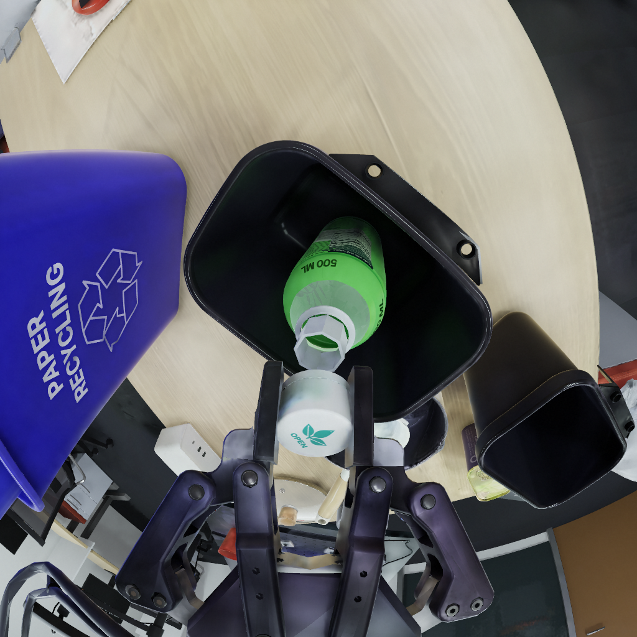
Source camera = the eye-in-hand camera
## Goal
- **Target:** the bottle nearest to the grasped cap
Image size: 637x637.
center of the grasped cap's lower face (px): [316, 395]
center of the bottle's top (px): [319, 353]
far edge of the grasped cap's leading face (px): [309, 418]
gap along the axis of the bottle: 27.2 mm
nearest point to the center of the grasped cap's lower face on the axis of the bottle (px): [308, 389]
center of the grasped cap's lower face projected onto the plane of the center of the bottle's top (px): [325, 359]

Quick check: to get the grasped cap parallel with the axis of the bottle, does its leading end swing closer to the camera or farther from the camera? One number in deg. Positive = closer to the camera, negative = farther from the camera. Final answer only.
-4

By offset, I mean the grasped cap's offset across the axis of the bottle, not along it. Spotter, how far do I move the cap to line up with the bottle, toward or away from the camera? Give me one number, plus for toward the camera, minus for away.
+2.2 mm

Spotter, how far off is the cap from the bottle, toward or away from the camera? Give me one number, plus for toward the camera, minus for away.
-2.2 mm
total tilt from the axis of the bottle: 10°
